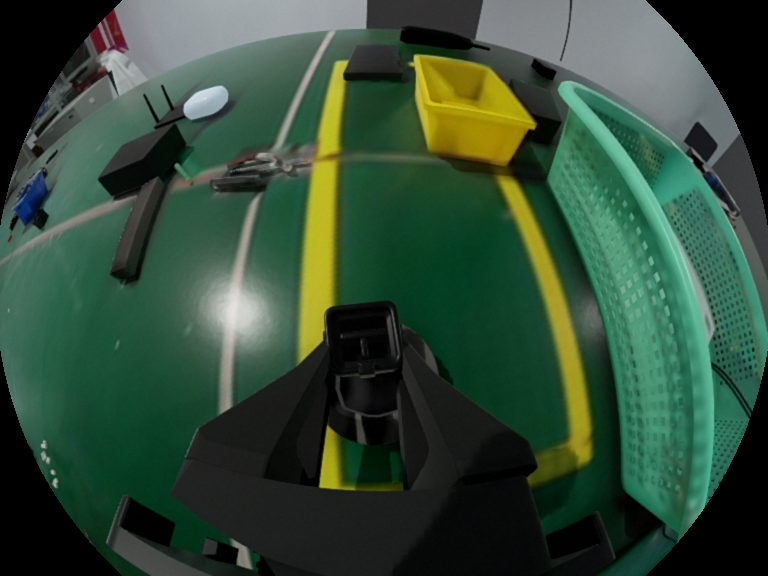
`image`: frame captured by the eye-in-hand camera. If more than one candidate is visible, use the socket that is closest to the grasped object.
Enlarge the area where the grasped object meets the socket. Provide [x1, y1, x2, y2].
[220, 260, 450, 490]
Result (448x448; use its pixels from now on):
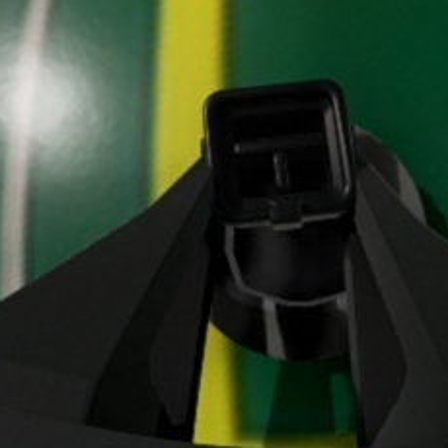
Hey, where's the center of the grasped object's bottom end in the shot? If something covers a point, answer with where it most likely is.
(282, 170)
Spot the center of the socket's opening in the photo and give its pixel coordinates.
(300, 234)
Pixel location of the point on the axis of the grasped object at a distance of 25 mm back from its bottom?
(278, 147)
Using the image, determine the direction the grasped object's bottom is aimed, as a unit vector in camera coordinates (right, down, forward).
[-0.03, 0.40, 0.92]
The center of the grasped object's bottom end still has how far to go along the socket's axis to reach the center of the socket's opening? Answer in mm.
Can't tell exactly when looking along the axis: roughly 0 to 5 mm. A side view would help.
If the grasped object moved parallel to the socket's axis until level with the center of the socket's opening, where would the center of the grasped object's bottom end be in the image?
(282, 171)
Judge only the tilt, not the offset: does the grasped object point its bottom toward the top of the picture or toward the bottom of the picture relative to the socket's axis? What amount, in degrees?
0 degrees
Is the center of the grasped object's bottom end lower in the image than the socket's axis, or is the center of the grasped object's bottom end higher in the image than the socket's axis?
Higher
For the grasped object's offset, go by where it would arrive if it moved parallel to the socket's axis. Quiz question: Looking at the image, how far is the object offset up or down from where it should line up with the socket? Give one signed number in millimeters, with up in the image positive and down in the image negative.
+16 mm
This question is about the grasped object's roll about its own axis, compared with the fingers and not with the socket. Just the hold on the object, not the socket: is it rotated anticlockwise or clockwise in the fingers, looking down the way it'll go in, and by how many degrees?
Anticlockwise, 9°
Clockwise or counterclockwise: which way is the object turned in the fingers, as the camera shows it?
counterclockwise
